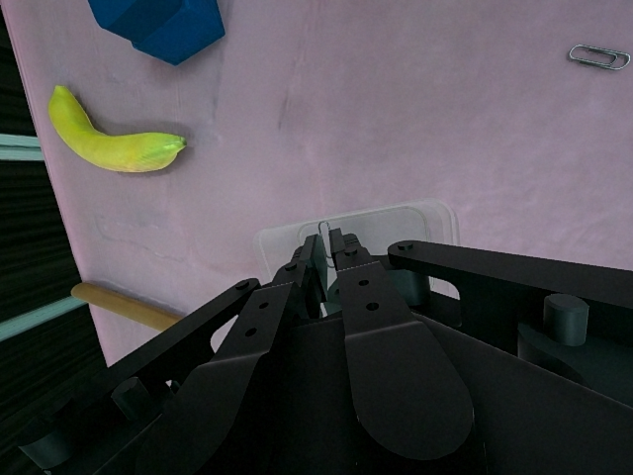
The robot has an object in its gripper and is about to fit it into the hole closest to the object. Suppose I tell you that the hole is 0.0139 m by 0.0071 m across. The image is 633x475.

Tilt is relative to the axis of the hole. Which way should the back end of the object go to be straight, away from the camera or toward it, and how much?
Toward the camera, 12.2 degrees.
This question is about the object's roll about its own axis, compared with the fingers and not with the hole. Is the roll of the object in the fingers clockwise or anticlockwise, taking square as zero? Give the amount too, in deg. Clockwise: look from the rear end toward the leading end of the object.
Unclear from this view: somewhere between 9.0° clockwise and 26.0° anticlockwise. I'd look again from closer, or from another side.
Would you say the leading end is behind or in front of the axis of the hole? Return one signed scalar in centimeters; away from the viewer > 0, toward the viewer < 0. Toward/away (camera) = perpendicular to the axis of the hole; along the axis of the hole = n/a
-0.16
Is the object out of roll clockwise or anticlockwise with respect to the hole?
anticlockwise
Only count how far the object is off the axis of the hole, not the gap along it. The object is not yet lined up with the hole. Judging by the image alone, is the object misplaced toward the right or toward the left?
Toward the left
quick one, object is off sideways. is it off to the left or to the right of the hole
to the left
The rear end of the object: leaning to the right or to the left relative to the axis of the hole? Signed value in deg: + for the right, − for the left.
4.5
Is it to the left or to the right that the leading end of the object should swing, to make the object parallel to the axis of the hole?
right
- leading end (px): (333, 268)
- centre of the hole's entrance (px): (345, 290)
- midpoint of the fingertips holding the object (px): (328, 252)
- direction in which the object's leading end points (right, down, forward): [0.25, 0.97, -0.01]
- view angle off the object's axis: 81.9°
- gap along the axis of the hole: 1.65 cm
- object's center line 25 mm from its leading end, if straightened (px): (320, 228)
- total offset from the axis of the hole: 0.27 cm
